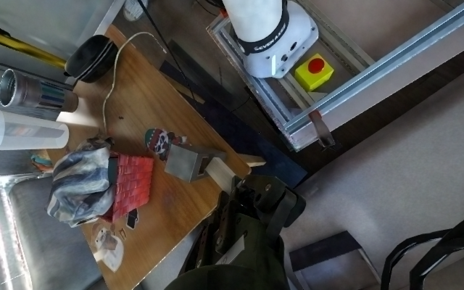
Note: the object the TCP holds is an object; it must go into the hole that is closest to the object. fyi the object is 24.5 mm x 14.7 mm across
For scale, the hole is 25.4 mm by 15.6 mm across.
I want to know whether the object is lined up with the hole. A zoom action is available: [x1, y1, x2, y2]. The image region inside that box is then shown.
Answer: [180, 110, 280, 210]
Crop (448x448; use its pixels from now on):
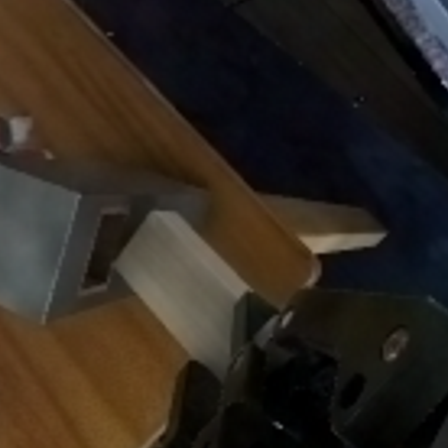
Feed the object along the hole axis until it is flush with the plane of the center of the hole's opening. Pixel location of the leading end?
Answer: x=128, y=231
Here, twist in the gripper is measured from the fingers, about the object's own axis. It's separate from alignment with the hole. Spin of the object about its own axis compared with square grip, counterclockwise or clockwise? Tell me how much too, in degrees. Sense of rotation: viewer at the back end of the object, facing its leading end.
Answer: Counterclockwise, 0.7°
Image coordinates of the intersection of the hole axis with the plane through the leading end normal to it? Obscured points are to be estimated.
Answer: x=120, y=256
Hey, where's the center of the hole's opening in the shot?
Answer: x=104, y=250
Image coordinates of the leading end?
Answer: x=144, y=237
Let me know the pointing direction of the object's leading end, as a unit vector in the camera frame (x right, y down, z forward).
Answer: [-0.67, -0.60, 0.43]
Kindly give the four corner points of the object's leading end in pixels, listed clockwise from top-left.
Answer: x=151, y=209, x=175, y=211, x=137, y=263, x=111, y=265
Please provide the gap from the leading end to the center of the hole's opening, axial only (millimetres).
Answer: 6.2 mm
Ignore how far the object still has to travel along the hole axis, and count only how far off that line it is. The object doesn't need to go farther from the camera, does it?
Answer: No, it doesn't.
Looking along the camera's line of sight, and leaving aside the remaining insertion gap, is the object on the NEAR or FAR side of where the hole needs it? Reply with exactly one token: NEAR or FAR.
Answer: FAR
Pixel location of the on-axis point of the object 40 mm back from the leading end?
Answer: x=220, y=320
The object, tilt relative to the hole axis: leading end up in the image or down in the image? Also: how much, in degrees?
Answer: Up, 23.2°
